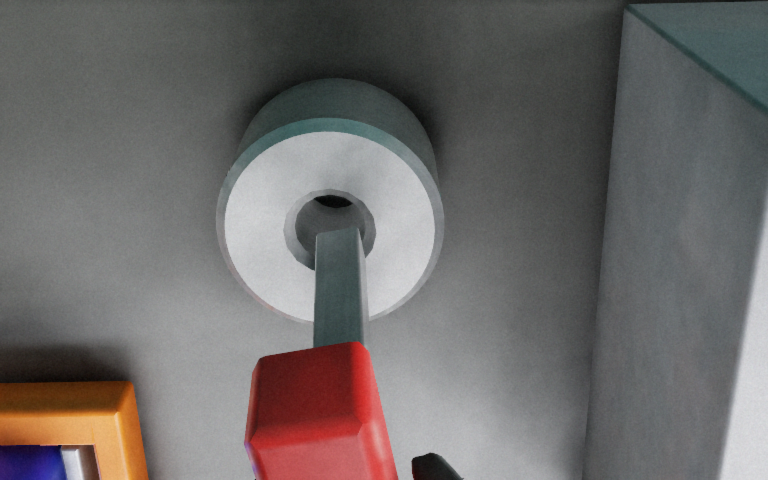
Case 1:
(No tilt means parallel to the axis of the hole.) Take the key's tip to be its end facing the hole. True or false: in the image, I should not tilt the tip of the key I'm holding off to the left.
True
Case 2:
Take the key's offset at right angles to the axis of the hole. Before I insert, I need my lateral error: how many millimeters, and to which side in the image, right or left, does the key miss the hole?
2.4 mm, right
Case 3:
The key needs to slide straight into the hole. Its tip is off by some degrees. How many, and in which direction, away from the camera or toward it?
6 degrees, toward the camera.
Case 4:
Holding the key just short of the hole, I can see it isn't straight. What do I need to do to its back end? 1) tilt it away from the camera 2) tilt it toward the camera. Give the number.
2
